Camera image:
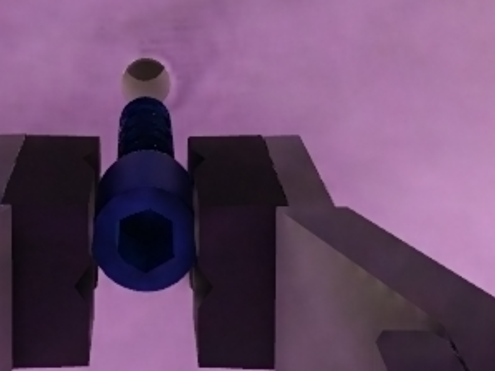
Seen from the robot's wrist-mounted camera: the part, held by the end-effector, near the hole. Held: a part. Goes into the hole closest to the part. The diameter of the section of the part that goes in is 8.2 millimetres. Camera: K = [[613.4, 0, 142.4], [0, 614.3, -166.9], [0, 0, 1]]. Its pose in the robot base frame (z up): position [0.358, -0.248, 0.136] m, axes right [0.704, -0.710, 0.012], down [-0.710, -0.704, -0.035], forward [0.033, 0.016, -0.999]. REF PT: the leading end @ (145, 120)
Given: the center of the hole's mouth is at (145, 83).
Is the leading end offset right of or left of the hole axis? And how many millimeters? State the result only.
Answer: Left, 0.4 mm

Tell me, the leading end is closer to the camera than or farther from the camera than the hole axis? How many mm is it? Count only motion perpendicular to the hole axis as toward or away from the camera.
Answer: Closer, 0.2 mm

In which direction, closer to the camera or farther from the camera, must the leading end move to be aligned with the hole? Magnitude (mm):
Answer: Farther, 0.2 mm

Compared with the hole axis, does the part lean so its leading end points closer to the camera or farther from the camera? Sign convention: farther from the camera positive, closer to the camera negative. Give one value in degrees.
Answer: -4.2

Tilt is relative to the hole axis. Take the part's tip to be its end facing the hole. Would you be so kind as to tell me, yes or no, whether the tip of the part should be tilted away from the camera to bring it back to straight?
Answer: Yes

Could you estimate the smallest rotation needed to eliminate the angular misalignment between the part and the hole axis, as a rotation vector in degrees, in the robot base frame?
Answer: [-2, 4, 0]

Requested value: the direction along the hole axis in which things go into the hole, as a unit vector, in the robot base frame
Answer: [0.00, 0.00, -1.00]

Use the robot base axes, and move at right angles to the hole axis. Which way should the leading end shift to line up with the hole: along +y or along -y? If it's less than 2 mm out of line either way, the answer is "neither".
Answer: neither

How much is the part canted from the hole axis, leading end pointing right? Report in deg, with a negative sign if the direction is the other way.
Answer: 1.3
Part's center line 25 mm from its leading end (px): (144, 226)
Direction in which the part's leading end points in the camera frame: [0.01, -0.04, 1.00]
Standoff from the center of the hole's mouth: 16.3 mm
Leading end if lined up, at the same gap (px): (147, 121)
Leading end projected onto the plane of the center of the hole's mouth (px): (143, 82)
